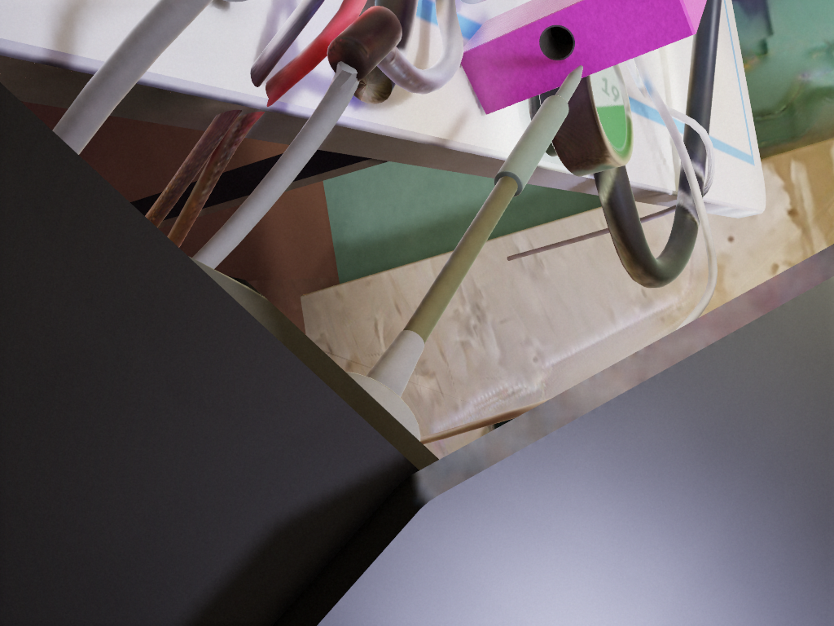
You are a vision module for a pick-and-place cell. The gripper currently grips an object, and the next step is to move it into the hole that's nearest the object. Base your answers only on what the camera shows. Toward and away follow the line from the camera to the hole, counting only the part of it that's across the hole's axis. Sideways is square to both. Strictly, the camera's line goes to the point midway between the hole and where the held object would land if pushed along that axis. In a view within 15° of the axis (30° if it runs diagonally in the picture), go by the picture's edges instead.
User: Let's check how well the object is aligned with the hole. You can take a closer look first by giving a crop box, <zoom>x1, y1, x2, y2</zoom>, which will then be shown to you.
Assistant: <zoom>500, 0, 660, 160</zoom>
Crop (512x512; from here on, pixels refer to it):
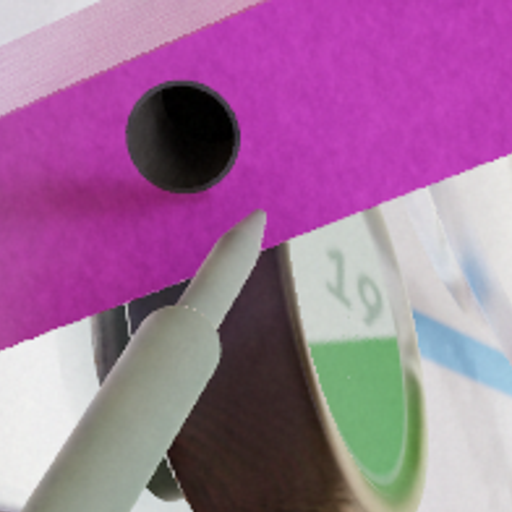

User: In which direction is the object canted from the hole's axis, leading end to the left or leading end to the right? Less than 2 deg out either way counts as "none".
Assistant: none

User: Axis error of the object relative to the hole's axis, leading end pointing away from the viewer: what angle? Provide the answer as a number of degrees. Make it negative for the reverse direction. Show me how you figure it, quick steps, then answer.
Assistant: Leading end at (259, 215)
30 mm back along its center line: (169, 360)
If it were straight, that would be at (185, 348)
The difference has a component of 18.7 px away from the viewer
At about 10.96 px/mm, that's 18.7 / 10.96 = 1.7 mm
Its tail end leans asin(1.7 / 30) = 3° that way, so its leading end points toward the viewer
Final answer: -3

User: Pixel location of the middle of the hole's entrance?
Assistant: (182, 137)

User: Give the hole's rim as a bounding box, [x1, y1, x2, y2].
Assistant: [131, 85, 234, 188]

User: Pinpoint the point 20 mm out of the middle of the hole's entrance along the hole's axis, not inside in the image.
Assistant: (131, 217)

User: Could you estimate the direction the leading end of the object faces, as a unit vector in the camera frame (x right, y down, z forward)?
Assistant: [0.38, -0.60, 0.70]

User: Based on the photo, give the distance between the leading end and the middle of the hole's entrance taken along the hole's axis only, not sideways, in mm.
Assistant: 6.3 mm

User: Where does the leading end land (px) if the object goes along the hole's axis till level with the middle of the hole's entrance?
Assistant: (273, 190)

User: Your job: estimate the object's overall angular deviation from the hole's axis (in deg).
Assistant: 3 deg
